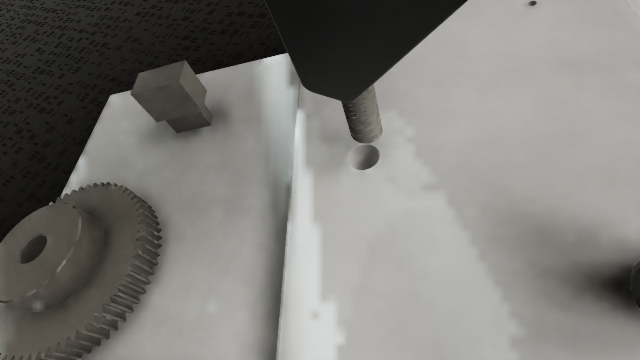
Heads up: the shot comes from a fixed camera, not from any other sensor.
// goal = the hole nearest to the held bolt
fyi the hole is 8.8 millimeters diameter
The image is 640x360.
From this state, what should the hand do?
Move the held bolt 3 mm left and 2 mm to the far side. Then push it straight in.
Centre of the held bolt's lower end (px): (366,132)
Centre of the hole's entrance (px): (363,156)
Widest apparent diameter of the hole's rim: 31 px
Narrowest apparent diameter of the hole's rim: 24 px
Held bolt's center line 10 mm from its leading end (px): (360,104)
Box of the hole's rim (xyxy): [348, 144, 379, 169]
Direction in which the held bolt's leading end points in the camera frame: [0.26, 0.56, 0.79]
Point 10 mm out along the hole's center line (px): (356,134)
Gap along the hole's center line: 11 mm
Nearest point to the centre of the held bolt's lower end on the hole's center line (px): (355,130)
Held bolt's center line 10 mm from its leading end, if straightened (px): (359,105)
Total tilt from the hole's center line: 1.6°
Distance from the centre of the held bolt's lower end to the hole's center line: 3 mm
